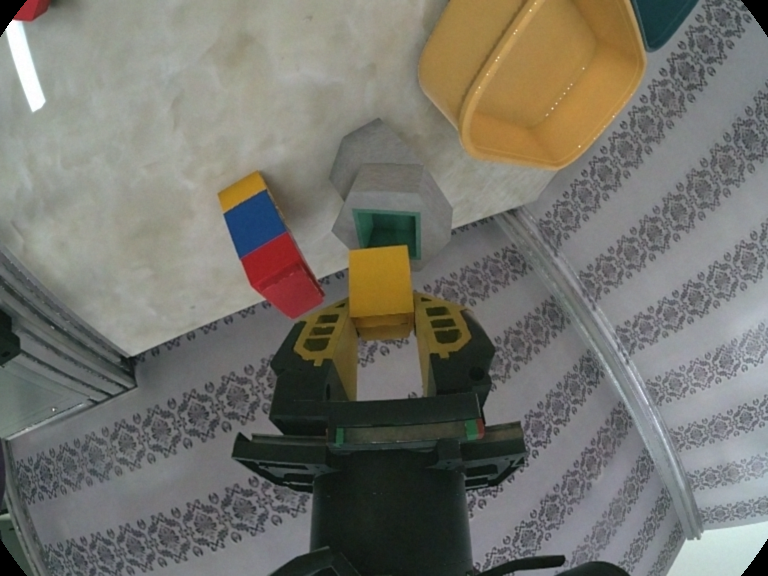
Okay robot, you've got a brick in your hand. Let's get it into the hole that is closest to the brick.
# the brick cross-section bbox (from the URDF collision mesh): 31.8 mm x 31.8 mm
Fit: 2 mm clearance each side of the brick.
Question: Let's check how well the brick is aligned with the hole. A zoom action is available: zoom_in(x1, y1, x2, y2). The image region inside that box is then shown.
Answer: zoom_in(280, 150, 480, 350)
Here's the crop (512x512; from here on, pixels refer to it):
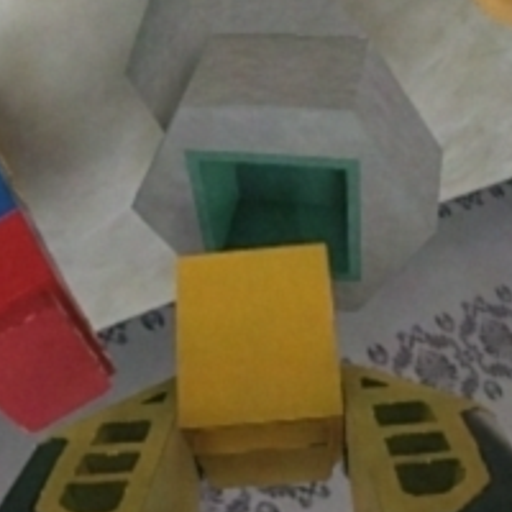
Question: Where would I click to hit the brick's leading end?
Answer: [256, 286]
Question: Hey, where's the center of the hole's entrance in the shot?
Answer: [277, 218]
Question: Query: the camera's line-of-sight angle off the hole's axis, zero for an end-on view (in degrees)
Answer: 45 degrees
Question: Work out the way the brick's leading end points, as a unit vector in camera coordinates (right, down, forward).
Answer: [-0.06, -0.91, 0.42]
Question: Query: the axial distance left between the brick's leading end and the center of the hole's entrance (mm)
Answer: 24.4 mm
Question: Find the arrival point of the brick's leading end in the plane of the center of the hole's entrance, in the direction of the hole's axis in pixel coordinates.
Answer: [277, 213]
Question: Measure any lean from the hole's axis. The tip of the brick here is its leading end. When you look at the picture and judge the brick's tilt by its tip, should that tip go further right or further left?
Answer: The tip should go further right.
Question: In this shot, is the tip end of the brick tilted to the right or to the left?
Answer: It's tilted to the left.
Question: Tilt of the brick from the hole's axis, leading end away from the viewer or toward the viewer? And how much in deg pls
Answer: toward, 9 degrees
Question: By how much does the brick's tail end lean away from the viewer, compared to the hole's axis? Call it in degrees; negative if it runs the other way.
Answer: 9
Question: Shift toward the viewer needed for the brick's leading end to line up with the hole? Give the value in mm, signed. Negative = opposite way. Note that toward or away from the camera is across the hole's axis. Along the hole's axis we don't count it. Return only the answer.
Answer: -1.8
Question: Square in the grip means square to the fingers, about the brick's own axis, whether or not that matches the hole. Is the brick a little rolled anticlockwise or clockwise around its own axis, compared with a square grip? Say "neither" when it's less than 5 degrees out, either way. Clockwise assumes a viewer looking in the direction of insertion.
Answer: neither
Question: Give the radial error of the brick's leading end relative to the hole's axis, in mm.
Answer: 1.8 mm
